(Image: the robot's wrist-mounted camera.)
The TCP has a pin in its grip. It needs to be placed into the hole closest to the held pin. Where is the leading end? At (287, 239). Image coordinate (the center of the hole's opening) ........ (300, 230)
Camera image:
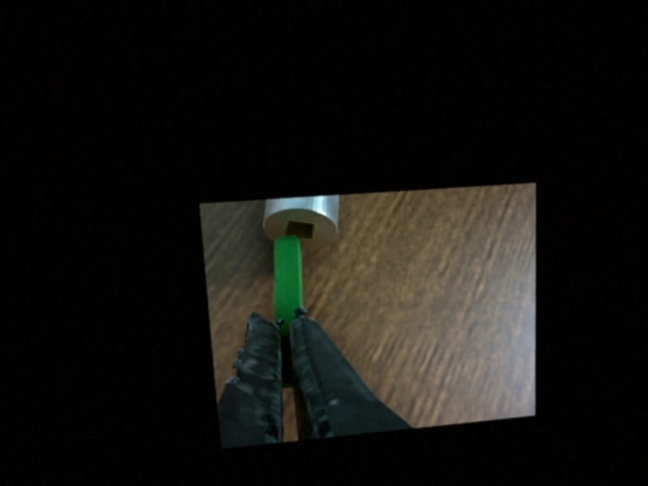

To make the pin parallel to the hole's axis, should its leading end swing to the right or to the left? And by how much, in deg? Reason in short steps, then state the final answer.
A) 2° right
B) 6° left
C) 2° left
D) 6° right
Leading end at (287, 239)
30 mm back along its center line: (289, 357)
If it were straight, that would be at (275, 357)
The difference has a component of 13.9 px to the right
At about 4.71 px/mm, that's 13.9 / 4.71 = 3.0 mm
Its rear end leans asin(3.0 / 30) = 6° that way, so its leading end points to the left
Answer: D

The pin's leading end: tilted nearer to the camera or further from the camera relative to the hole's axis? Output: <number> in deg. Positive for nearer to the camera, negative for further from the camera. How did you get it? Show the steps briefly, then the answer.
Leading end at (287, 239)
30 mm back along its center line: (289, 357)
If it were straight, that would be at (275, 357)
The difference has a component of 0.1 px further from the camera
At about 1.73 px/mm, that's 0.1 / 1.73 = 0.1 mm
Its rear end leans asin(0.1 / 30) = 0° that way
Answer: 0

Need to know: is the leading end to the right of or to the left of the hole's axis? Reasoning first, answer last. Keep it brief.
Leading end at (287, 239), hole at (300, 230)
Gap along the axis ≈ 3.3 mm
Pushed straight in, it lands at (288, 228)
Its miss has a component of 11.8 px to the left
Scale that way ≈ 4.08 px/mm
Offset = 11.8 / 4.08 = 2.9 mm
Answer: left

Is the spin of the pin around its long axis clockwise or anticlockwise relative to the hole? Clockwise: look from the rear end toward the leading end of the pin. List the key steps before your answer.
Across its leading end, its midline runs from (276, 240) to (297, 238)
Matched to the hole, that would run from (276, 238) to (297, 239)
So it's rolled about 14° anticlockwise
Answer: anticlockwise

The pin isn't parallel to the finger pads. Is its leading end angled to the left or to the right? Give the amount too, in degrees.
3° right

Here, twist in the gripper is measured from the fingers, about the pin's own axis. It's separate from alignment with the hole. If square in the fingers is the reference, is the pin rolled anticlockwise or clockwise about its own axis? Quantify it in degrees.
8° anticlockwise
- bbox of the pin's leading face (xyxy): [275, 232, 299, 245]
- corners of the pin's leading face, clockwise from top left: (275, 234), (296, 232), (299, 244), (278, 245)
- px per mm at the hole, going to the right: 4.1
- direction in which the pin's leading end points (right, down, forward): [-0.05, -0.84, 0.53]
